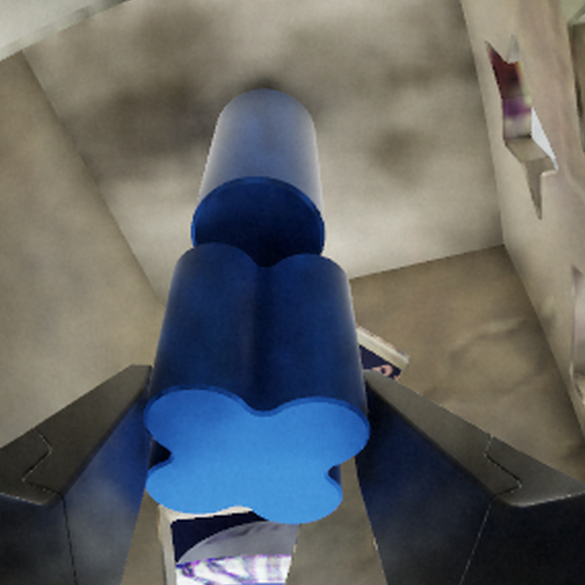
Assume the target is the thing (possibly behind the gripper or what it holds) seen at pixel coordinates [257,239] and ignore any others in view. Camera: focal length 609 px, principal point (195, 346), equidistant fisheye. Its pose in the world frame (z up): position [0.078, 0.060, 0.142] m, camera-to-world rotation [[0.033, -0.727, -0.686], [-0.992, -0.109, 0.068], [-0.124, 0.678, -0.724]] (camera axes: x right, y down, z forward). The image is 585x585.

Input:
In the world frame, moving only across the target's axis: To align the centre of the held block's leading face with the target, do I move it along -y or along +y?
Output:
+y
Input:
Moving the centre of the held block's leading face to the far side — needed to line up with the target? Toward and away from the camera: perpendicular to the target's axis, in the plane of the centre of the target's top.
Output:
No
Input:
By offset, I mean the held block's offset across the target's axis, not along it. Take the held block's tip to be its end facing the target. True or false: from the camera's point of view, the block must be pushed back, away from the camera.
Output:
False
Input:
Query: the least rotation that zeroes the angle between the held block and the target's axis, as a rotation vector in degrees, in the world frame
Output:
[-2, 0, 0]
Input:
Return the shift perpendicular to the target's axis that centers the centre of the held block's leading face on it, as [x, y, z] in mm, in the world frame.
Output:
[14.0, 1.4, 0.0]
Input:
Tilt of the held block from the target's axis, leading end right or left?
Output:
Left
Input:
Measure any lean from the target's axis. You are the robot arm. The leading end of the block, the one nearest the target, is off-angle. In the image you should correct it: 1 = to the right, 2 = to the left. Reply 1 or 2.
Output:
1
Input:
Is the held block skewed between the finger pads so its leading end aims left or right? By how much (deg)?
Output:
Right, 4 degrees
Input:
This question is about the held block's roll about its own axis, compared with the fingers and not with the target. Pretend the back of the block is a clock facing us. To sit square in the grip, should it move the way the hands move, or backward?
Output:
It should move backward, 3°.
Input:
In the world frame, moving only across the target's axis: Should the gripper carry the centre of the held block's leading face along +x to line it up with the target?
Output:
Yes
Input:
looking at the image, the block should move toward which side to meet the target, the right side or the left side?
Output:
the left side
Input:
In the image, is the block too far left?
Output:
No
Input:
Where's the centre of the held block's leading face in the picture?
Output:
(256, 317)
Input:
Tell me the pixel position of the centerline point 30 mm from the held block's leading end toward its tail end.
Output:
(251, 424)
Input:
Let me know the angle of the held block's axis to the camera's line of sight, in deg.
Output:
40 degrees
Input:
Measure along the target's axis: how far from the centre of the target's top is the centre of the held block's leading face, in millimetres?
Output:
9.1 mm
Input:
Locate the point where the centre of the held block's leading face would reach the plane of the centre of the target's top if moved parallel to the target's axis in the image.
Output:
(257, 291)
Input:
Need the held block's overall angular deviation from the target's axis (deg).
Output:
2 degrees
